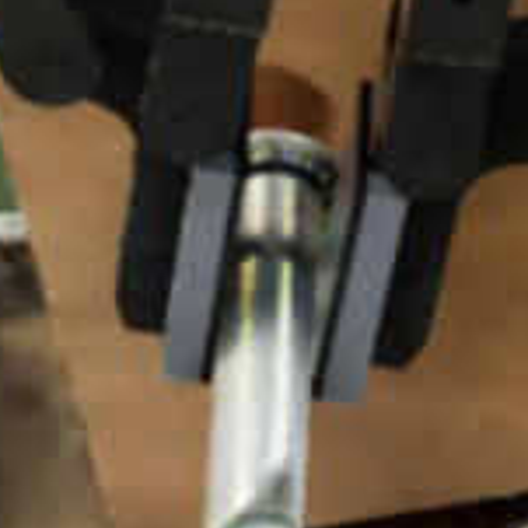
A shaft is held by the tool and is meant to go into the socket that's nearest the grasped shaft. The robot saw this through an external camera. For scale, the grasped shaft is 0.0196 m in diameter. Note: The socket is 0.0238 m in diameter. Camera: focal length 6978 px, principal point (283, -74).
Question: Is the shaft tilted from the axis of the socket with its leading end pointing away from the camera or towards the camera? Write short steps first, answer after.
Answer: Leading end at (275, 182)
50 mm back along its center line: (257, 451)
If it were straight, that would be at (269, 406)
The difference has a component of 47.1 px away from the camera
At about 6.54 px/mm, that's 47.1 / 6.54 = 7.2 mm
Its tail end leans asin(7.2 / 50) = 8° that way, so its leading end points towards the camera
So: towards
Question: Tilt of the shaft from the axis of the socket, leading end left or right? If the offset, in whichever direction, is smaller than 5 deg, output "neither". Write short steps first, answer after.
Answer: Leading end at (275, 182)
50 mm back along its center line: (257, 451)
If it were straight, that would be at (269, 406)
The difference has a component of 11.1 px left
At about 8.05 px/mm, that's 11.1 / 8.05 = 1.4 mm
Its tail end leans asin(1.4 / 50) = 2° that way, so its leading end points right
So: neither
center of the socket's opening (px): (252, 139)
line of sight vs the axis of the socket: 33 deg
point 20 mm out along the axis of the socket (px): (249, 225)
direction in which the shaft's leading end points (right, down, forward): [0.04, -0.64, 0.77]
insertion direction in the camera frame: [0.01, -0.53, 0.85]
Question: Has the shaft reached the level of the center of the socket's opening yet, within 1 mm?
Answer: no
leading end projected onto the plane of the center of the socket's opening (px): (276, 139)
